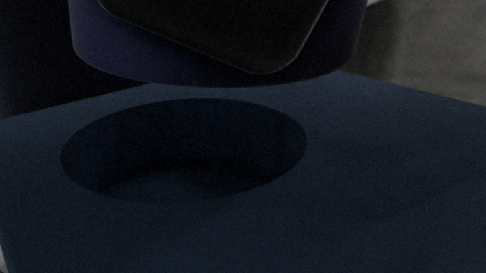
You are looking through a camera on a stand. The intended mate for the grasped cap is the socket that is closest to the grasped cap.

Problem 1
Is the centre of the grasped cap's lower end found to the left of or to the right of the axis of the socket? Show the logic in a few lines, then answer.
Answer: Lower end at (208, 46), socket at (180, 138)
Gap along the axis ≈ 15.8 mm
Pushed straight in, it lands at (211, 137)
Its miss has a component of 31.6 px to the right
Scale that way ≈ 5.63 px/mm
Offset = 31.6 / 5.63 = 5.6 mm
Answer: Right
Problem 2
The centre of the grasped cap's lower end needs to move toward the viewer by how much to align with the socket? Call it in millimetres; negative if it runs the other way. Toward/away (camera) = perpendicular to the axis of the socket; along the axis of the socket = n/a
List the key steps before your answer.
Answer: Lower end at (208, 46), socket at (180, 138)
Gap along the axis ≈ 15.8 mm
Pushed straight in, it lands at (211, 137)
Its miss has a component of 1.4 px toward the viewer
Scale that way ≈ 2.27 px/mm
Offset = 1.4 / 2.27 = 0.6 mm
Answer: -0.6
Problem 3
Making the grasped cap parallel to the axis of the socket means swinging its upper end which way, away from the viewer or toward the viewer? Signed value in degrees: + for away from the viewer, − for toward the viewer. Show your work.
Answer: If it were straight, the grasped cap would be seen about 78° from end-on
It's seen about 77° from end-on
Its upper end leans 78 - 77 = 1° toward the viewer, so its lower end points away from the viewer
Answer: 1
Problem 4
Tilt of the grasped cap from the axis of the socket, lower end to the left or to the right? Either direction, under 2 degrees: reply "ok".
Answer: Left
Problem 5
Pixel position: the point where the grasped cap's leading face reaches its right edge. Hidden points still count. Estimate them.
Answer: (346, 47)
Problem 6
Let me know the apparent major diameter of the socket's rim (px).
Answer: 248
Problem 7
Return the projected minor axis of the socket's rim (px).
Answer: 103
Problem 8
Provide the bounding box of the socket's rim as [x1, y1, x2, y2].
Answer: [60, 98, 307, 202]
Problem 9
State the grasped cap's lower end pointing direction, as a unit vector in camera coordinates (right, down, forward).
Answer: [0.01, 0.84, 0.54]
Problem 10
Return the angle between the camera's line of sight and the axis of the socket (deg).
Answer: 66
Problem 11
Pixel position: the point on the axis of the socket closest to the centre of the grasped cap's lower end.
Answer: (173, 48)
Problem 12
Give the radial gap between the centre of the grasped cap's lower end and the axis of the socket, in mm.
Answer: 5.6
